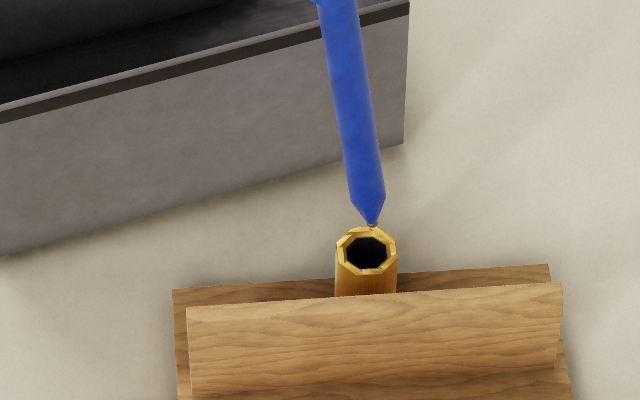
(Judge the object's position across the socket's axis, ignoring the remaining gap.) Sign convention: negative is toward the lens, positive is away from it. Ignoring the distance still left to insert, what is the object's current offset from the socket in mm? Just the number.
6.7
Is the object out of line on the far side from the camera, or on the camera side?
On the far side from the camera, 6.7 mm.
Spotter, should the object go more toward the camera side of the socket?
Yes
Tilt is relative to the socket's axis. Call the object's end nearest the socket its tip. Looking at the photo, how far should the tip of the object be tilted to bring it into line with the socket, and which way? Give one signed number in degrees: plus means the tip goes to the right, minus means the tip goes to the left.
-6.8°
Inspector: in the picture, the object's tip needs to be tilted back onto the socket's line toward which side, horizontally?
Left
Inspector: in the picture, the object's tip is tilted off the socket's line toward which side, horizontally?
Right
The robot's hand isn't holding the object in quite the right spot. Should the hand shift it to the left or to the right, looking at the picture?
It should shift it to the left.
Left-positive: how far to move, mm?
1.5 mm
